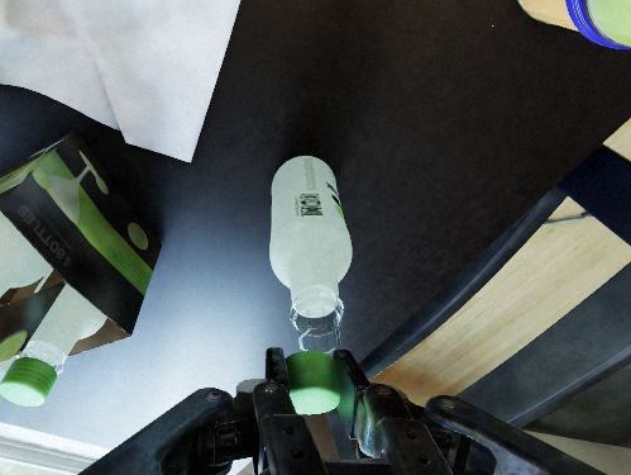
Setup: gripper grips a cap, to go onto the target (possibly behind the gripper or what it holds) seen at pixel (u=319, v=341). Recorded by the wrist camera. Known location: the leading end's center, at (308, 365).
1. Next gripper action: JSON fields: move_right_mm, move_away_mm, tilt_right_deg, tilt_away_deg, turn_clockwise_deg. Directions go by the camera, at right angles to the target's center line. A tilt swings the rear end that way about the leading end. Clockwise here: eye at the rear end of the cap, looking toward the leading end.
{"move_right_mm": 6.2, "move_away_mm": 0.1, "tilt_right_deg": 0, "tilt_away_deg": -6, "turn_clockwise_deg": 0}

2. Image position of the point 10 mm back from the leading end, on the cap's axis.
(309, 386)

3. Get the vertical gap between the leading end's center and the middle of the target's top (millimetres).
13.9

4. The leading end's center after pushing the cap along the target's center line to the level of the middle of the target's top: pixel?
(306, 342)

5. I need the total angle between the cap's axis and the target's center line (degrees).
6
